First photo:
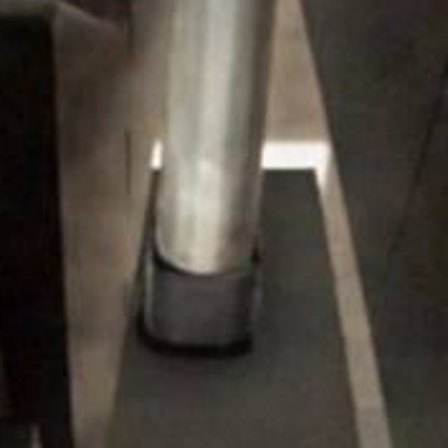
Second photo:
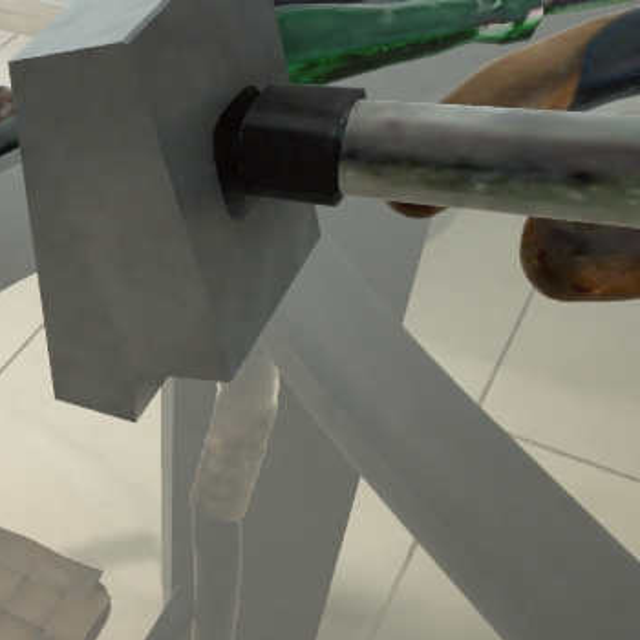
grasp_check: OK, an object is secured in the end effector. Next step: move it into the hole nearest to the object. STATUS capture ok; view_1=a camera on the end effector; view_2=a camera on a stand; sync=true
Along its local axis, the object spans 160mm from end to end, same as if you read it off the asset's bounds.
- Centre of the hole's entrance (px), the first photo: (198,308)
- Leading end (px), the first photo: (199,313)
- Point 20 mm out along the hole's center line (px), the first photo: (212,225)
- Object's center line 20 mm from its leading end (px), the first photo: (207,208)
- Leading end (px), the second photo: (253,139)
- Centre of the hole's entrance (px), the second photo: (245,153)
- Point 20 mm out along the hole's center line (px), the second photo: (380,143)
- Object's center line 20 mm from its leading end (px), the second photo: (394,151)
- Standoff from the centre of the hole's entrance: 1.8 mm
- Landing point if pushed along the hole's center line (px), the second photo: (242,140)
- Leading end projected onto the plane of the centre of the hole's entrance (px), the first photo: (198,320)
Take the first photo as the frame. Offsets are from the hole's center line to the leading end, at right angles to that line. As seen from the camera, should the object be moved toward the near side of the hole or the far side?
far
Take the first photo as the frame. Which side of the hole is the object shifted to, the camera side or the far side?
The camera side, 2.0 mm.
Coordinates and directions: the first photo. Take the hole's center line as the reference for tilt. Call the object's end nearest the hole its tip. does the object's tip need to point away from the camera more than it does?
yes
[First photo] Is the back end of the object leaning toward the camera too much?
No
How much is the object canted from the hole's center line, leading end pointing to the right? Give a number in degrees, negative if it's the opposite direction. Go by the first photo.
3.4
